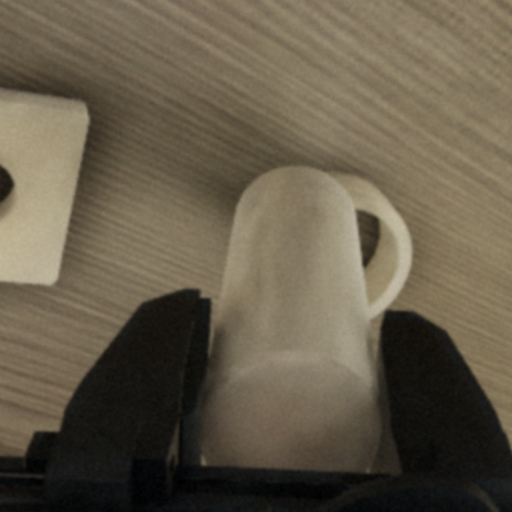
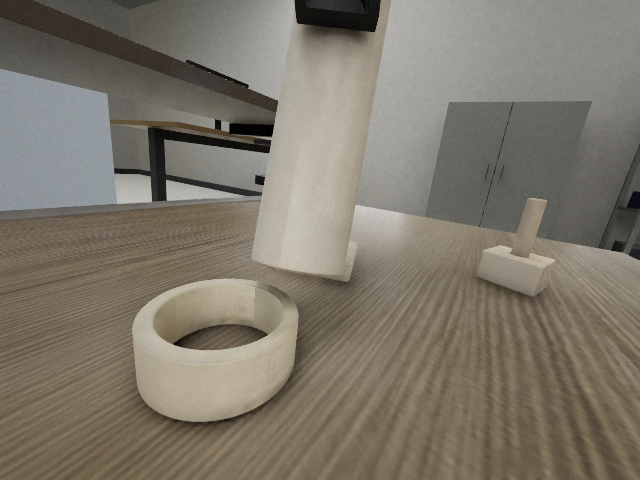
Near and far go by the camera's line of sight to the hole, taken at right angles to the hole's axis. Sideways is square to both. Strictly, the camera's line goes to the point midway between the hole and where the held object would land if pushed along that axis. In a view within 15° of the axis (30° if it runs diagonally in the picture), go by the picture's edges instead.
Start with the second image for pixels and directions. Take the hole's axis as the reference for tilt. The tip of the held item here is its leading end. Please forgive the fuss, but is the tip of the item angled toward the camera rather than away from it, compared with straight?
Yes
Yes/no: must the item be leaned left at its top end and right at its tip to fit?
yes
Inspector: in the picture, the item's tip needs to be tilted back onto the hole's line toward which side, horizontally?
Right
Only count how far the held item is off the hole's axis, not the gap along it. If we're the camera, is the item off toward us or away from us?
away from us
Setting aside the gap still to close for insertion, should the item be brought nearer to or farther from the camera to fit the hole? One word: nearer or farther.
nearer
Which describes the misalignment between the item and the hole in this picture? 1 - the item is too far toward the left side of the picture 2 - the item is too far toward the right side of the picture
2
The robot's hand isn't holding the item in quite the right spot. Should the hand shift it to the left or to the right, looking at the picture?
It should shift it to the left.
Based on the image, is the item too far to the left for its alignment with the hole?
No
